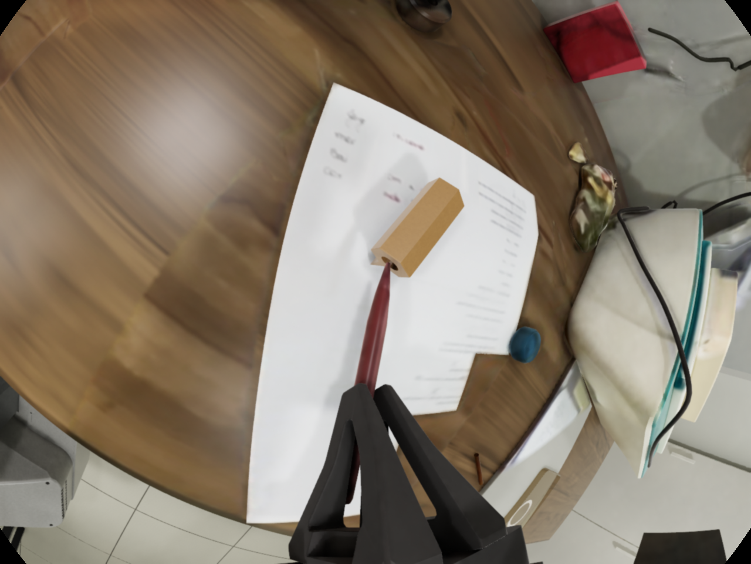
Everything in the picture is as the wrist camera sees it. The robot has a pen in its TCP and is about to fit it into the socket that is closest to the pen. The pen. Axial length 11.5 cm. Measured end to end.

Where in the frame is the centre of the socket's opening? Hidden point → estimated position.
(389, 263)
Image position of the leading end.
(388, 262)
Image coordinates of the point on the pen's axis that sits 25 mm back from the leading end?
(378, 313)
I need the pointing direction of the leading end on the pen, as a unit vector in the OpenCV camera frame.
[0.19, -0.94, 0.27]
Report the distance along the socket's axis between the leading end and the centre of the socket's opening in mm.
1.6 mm
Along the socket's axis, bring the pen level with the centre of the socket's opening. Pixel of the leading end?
(390, 259)
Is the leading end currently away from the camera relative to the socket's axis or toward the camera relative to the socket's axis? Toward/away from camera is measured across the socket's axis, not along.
toward
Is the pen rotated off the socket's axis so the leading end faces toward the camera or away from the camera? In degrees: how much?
6 degrees away
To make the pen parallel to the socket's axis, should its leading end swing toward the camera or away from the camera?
toward
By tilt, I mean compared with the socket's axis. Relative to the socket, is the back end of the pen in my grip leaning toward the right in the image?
Yes
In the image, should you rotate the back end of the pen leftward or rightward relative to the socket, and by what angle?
Leftward, 27°
